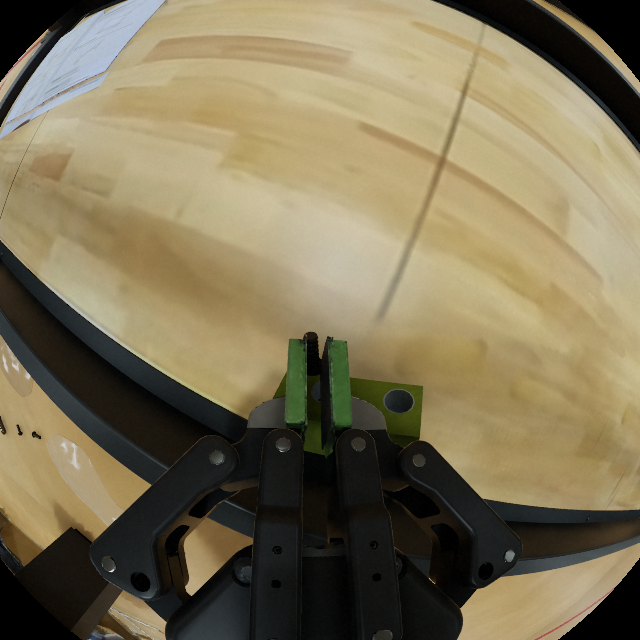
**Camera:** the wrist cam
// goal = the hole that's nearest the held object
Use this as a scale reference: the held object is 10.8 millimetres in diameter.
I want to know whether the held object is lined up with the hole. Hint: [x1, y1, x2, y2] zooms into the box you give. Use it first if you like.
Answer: [260, 330, 360, 430]
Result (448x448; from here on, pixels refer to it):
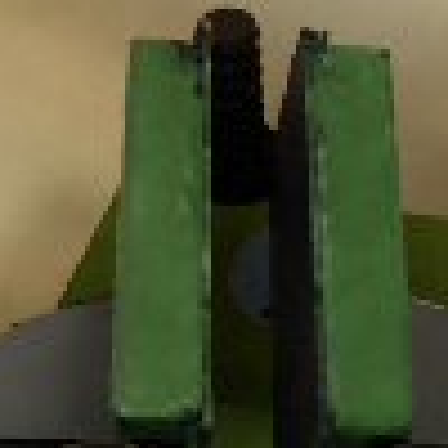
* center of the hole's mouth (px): x=296, y=272
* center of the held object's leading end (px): x=237, y=183
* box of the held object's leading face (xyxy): [189, 149, 285, 219]
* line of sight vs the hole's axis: 40°
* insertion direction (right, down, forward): [0.11, 0.81, 0.58]
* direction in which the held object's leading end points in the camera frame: [0.03, 0.82, 0.57]
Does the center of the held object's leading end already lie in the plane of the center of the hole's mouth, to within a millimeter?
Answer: no
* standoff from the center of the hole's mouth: 12 mm
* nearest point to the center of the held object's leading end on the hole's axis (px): x=284, y=196
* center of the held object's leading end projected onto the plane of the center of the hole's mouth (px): x=251, y=259
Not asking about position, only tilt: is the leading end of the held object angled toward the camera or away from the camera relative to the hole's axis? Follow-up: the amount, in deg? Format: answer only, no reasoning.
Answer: 1° toward
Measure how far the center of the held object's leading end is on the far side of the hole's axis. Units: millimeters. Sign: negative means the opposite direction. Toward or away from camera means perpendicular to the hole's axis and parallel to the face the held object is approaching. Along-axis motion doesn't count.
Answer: 3
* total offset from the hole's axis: 5 mm
